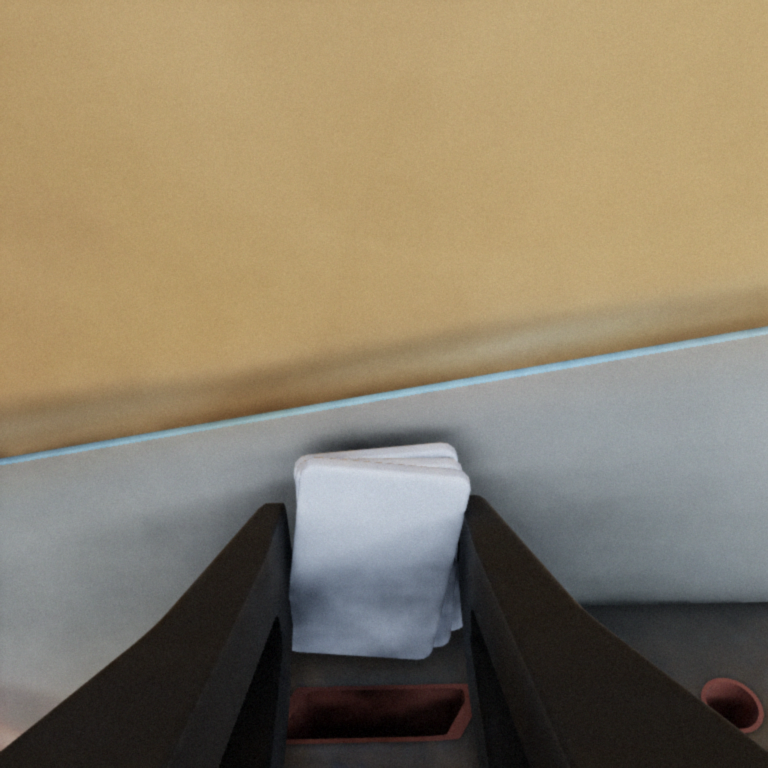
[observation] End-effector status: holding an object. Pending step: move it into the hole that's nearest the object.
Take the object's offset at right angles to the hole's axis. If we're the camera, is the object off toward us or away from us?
away from us
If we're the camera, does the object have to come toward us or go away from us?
toward us
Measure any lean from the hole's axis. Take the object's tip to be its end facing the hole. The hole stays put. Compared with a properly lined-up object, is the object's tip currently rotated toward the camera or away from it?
The tip is rotated 6° toward the camera.
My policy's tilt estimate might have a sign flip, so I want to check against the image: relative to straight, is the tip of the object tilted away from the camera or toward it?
The tip is tilted toward the camera.
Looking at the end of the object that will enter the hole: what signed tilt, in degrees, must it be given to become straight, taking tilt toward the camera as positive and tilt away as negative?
-6°
